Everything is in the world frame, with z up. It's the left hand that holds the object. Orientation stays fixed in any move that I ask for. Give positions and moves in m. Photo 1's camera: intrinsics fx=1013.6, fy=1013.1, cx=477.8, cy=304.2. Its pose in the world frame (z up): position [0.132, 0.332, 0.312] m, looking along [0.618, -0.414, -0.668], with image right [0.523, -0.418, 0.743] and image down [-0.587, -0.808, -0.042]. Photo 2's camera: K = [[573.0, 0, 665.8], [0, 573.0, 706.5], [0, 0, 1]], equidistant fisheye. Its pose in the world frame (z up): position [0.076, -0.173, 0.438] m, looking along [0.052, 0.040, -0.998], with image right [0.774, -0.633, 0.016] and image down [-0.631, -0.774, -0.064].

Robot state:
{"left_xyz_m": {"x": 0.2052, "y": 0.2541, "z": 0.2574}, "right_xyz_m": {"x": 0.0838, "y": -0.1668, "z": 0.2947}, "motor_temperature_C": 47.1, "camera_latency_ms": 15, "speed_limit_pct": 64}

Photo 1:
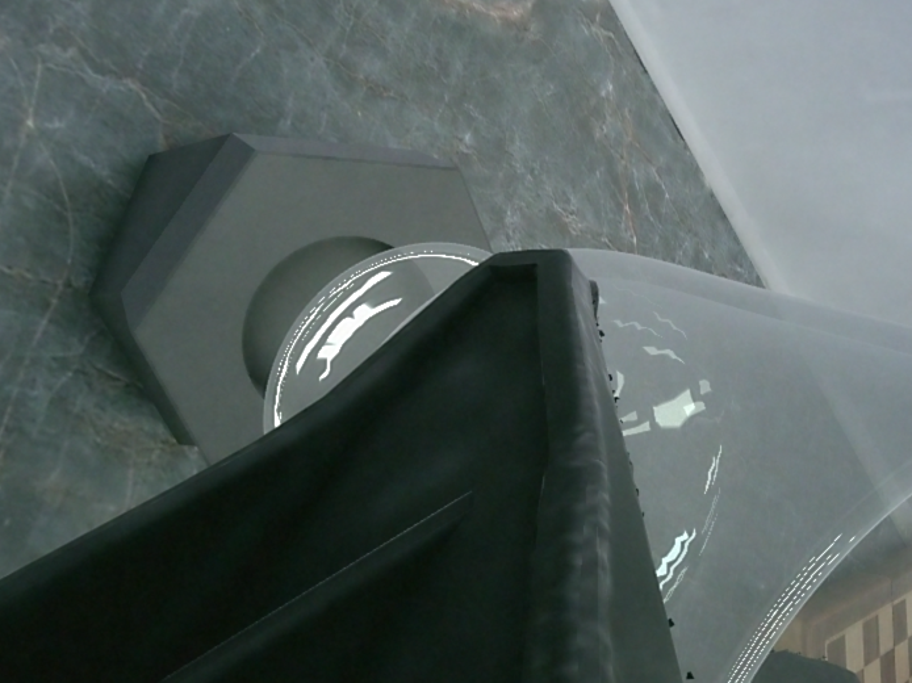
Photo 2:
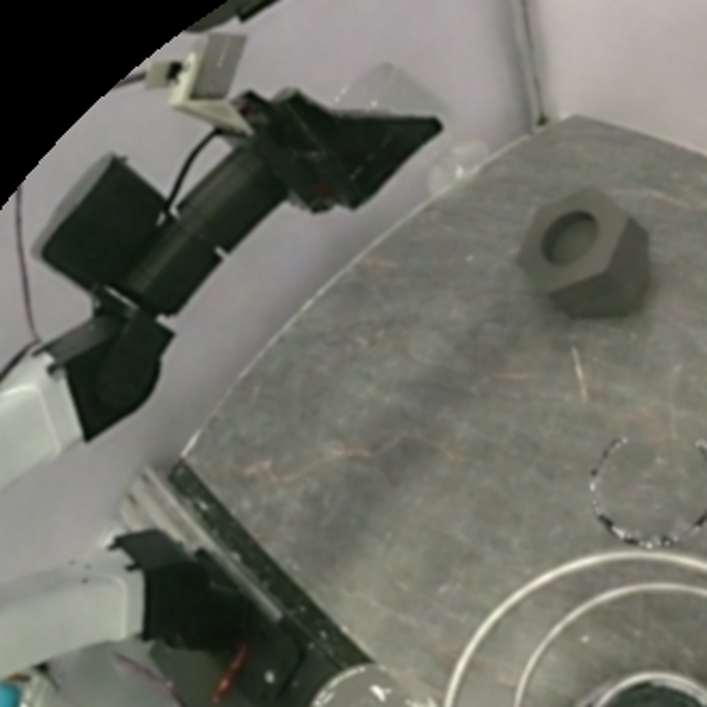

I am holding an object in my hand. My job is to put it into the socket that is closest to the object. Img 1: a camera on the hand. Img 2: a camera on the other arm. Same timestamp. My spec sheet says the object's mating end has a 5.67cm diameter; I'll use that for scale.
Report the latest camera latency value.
15 ms
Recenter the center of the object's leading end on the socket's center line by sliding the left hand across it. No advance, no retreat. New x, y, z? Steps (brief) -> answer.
Now at {"x": 0.2052, "y": 0.2541, "z": 0.2574}
Move by {"x": 0.0028, "y": -0.0324, "z": 0.0017}
x: 0.2052 + 0.0028 = 0.2080
y: 0.2541 - 0.0324 = 0.2217
z: 0.2574 + 0.0017 = 0.2591
Final answer: {"x": 0.2080, "y": 0.2217, "z": 0.2591}
